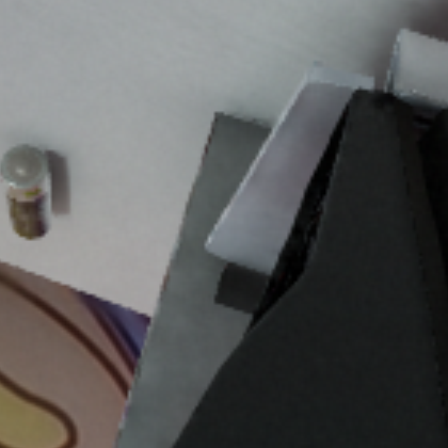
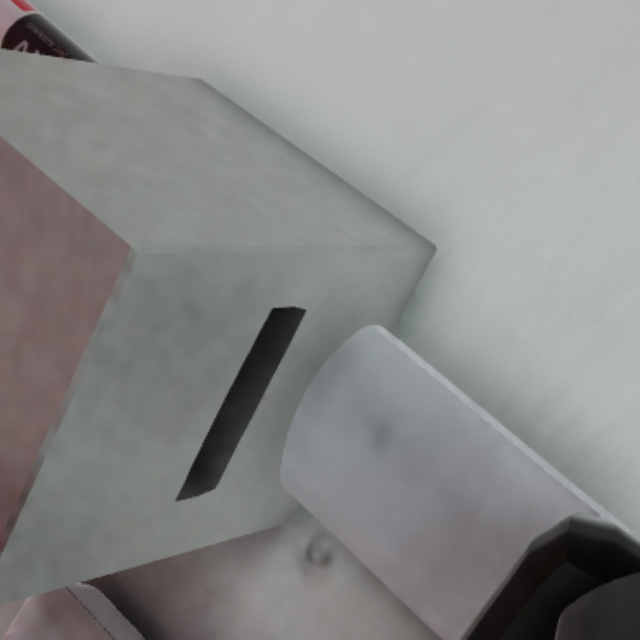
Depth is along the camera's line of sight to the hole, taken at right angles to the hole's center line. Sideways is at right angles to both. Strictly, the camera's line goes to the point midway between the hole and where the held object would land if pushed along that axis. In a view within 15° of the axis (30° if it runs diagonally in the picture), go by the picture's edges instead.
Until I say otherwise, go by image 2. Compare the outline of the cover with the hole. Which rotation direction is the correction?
Clockwise

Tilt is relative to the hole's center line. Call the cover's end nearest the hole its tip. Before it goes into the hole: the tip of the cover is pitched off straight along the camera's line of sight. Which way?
Toward the lens

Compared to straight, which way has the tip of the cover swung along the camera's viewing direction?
Toward the camera

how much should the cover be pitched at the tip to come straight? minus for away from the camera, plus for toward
-3°

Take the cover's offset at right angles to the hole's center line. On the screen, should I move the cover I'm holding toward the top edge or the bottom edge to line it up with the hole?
bottom

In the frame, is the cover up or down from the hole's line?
It's up from the line in the frame.
